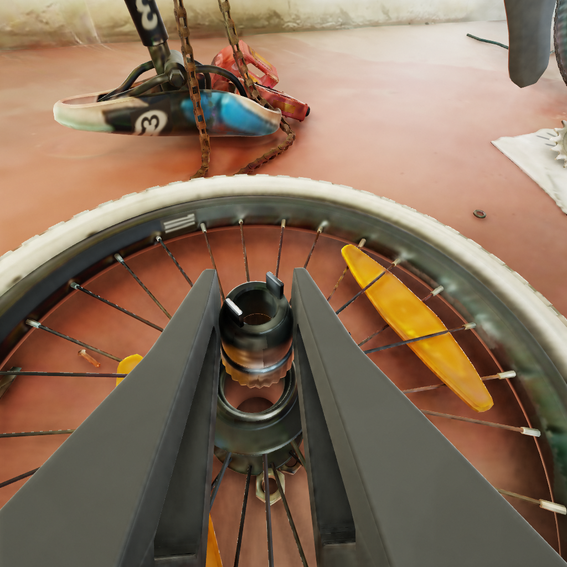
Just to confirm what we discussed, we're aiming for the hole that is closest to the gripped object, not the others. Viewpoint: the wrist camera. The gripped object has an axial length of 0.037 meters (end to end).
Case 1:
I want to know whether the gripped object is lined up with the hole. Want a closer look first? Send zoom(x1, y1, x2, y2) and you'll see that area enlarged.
zoom(120, 240, 410, 530)
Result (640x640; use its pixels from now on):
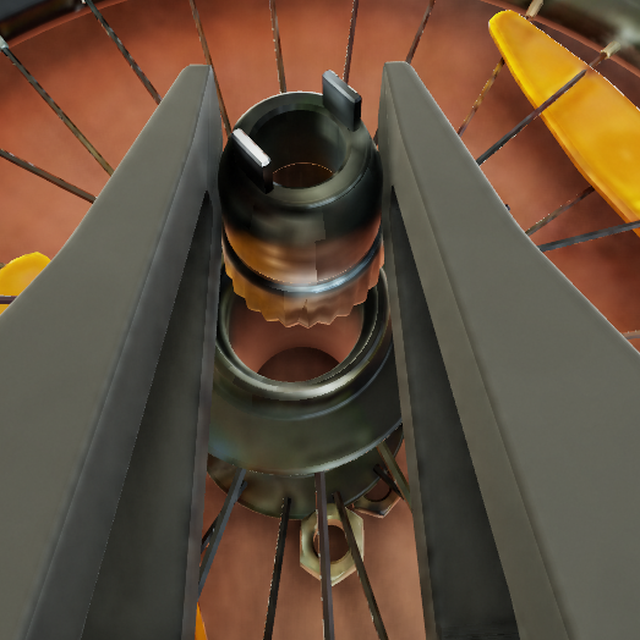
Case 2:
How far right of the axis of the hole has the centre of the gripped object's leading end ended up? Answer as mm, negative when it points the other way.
2.5
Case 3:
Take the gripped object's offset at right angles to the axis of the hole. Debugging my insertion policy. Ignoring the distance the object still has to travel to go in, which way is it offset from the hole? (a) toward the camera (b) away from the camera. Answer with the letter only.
a
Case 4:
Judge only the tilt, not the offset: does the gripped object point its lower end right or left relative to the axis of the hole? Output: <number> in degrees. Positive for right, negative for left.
1
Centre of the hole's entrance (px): x=293, y=298
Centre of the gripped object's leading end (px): x=305, y=259
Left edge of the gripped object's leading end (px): x=230, y=266
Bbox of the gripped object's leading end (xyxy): [230, 195, 379, 332]
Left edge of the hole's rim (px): x=205, y=305
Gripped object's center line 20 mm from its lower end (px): x=301, y=191
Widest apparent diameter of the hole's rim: 175 px
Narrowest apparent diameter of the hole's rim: 163 px
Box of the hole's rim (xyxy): [206, 221, 379, 387]
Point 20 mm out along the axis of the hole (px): x=289, y=251
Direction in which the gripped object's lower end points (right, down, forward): [-0.03, 0.63, 0.78]
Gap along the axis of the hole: 33.5 mm
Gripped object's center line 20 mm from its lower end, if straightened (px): x=303, y=190
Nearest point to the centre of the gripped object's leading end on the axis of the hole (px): x=287, y=212
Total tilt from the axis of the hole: 1°
